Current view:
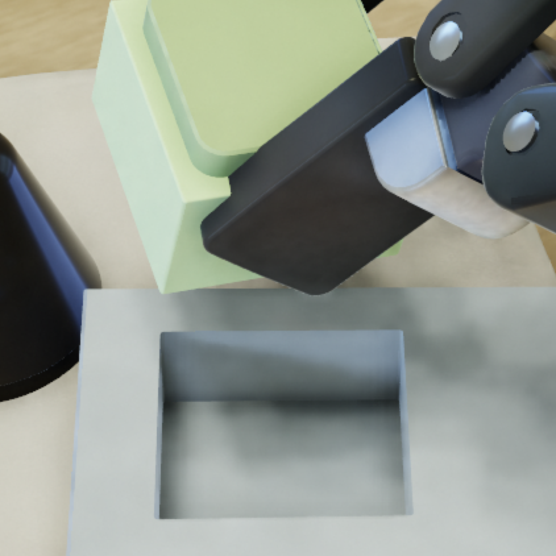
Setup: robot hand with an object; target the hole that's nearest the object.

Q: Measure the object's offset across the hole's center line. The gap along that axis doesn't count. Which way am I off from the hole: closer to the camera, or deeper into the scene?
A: Deeper into the scene.
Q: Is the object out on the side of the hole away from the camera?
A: Yes
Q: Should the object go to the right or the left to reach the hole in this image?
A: The right
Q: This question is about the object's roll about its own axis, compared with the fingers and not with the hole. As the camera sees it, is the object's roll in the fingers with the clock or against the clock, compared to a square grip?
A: against the clock
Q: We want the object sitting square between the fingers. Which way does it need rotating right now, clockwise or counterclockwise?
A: It needs rotating clockwise, by 9.2°.
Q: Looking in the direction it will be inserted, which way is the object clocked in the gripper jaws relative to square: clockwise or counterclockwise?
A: Counterclockwise
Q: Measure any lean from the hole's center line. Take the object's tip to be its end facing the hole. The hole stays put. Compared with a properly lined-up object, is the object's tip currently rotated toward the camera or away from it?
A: The tip is rotated 9.2° away from the camera.
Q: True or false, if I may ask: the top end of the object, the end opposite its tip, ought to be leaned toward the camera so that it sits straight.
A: False
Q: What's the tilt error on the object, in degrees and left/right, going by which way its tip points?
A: 9.5° left
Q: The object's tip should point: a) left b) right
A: b
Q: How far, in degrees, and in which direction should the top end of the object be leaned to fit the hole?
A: 9.5° to the left
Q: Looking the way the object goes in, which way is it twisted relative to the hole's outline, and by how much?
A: Counterclockwise, 18.4°
